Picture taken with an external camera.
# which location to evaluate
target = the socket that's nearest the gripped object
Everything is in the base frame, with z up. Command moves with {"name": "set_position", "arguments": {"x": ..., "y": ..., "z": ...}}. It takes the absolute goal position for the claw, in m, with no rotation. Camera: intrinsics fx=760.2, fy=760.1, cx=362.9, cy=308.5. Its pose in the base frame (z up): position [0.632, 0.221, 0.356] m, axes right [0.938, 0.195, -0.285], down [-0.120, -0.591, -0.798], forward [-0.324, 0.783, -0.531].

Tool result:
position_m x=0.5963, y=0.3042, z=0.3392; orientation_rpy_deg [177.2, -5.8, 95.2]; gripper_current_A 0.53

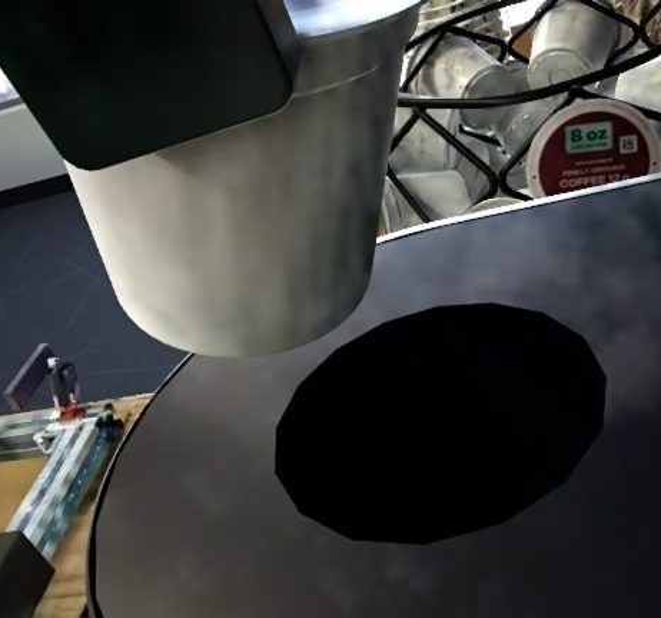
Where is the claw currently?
x=0.5963, y=0.3042, z=0.3392
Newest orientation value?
[177.2, -5.8, 95.2]
